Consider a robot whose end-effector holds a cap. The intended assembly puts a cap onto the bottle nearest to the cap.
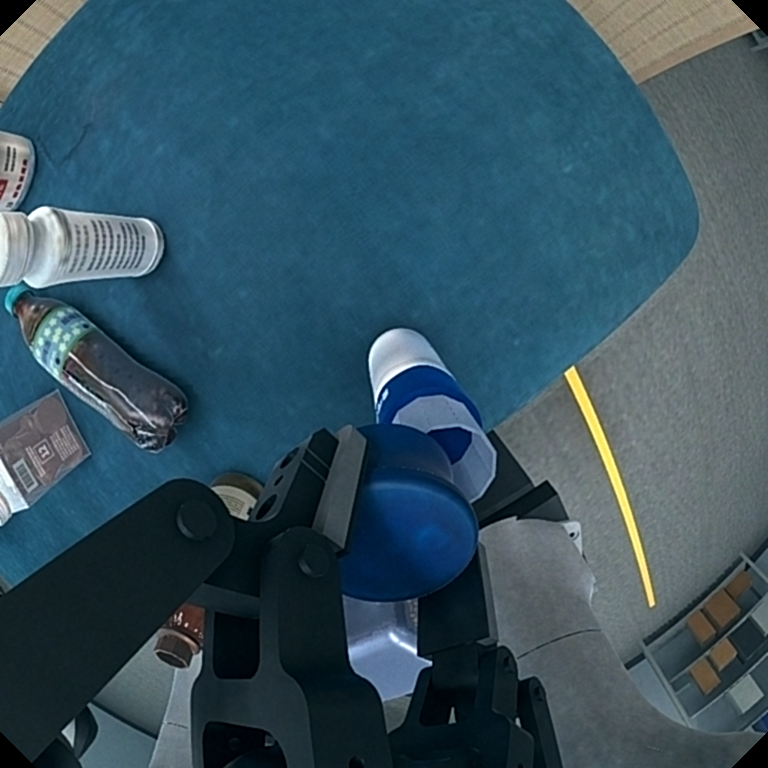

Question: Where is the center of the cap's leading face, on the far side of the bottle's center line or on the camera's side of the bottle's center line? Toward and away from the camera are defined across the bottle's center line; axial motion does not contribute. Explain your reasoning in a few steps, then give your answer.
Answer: Leading end at (384, 484), bottle at (445, 471)
Gap along the axis ≈ 8.6 mm
Pushed straight on, it lands at (382, 471)
Its miss has a component of 16.1 px towards the camera
Scale that way ≈ 2.3 px/mm
Offset = 16.1 / 2.3 = 7.0 mm
Answer: camera's side
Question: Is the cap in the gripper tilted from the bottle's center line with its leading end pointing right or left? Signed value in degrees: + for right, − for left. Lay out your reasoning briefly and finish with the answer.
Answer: Leading end at (384, 484)
30 mm back along its center line: (390, 547)
If it were straight, that would be at (390, 546)
The difference has a component of 0.6 px left
At about 3.74 px/mm, that's 0.6 / 3.74 = 0.2 mm
Its rear end leans asin(0.2 / 30) = 0° that way
Answer: 0
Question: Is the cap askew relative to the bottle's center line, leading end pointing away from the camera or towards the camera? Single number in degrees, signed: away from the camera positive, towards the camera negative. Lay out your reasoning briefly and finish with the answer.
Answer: If it were straight, the cap would be seen about 34° from end-on
It's seen about 35° from end-on
Its rear end leans 35 - 34 = 1° away from the camera, so its leading end points towards the camera
Answer: -1
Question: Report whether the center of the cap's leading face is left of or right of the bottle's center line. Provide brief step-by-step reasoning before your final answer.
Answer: Leading end at (384, 484), bottle at (445, 471)
Gap along the axis ≈ 8.6 mm
Pushed straight on, it lands at (382, 471)
Its miss has a component of 61.4 px left
Scale that way ≈ 2.78 px/mm
Offset = 61.4 / 2.78 = 22.1 mm
Answer: left
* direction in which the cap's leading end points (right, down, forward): [-0.05, -0.33, 0.94]
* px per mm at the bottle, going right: 2.7
